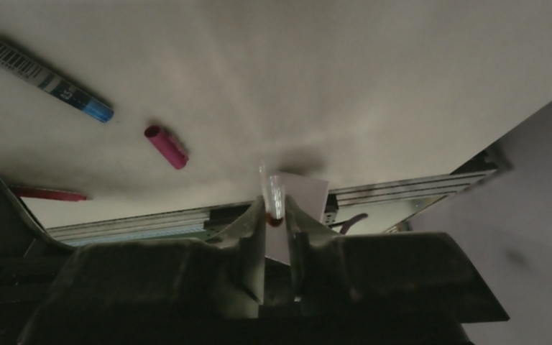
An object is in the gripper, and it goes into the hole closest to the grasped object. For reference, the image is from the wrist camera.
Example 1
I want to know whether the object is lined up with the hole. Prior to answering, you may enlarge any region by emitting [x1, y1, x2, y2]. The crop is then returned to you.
[210, 160, 310, 260]
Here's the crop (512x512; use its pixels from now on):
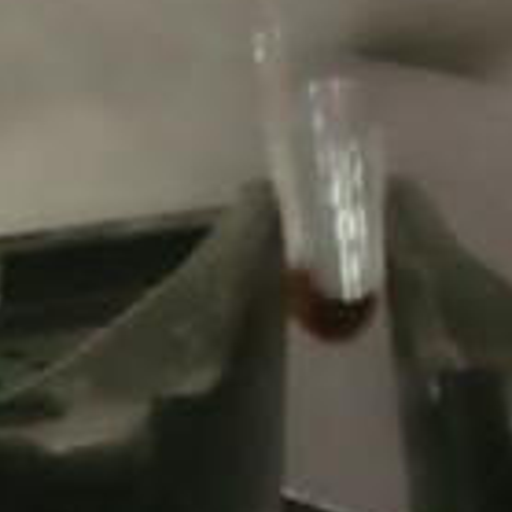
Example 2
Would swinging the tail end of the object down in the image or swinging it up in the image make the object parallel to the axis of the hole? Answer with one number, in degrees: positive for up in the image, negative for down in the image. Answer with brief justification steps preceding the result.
Leading end at (337, 262)
50 mm back along its center line: (314, 28)
If it were straight, that would be at (232, 136)
The difference has a component of 111.7 px up in the image
At about 8.14 px/mm, that's 111.7 / 8.14 = 13.7 mm
Its tail end leans asin(13.7 / 50) = 16° that way, so its leading end points down in the image
So: -16
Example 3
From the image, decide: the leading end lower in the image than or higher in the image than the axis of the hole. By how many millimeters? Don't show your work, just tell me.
Lower, 2.1 mm
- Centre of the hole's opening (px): (327, 300)
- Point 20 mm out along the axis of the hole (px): (299, 272)
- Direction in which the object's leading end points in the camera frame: [0.05, 0.68, 0.73]
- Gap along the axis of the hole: 31.7 mm
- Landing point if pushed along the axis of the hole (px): (376, 309)
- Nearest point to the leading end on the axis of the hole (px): (279, 252)
